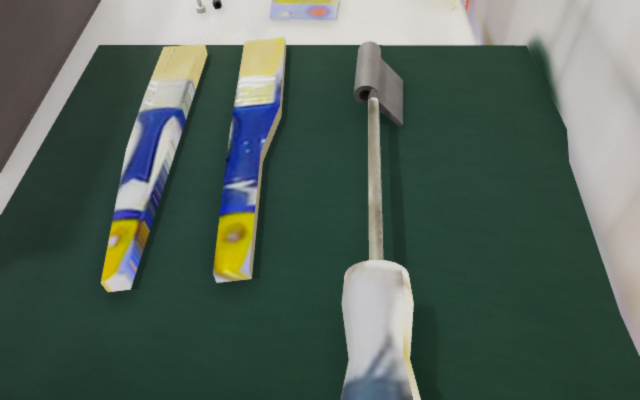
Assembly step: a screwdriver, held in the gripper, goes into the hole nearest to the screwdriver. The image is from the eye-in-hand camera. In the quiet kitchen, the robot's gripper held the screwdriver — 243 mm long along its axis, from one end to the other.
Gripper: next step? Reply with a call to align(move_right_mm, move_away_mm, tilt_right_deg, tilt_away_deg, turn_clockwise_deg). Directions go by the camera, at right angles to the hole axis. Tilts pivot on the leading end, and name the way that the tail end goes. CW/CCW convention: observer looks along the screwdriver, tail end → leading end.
align(-3.8, 6.1, -4, 0, 0)

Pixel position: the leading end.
(373, 90)

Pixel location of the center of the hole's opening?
(366, 95)

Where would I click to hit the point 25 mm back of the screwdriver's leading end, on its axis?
(374, 120)

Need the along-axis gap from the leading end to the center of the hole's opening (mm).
2.6 mm

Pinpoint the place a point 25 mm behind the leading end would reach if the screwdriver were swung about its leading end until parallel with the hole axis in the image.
(371, 120)

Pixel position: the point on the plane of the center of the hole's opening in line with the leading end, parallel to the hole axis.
(373, 87)

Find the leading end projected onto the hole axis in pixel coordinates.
(365, 98)

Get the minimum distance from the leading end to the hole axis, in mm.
7.2 mm
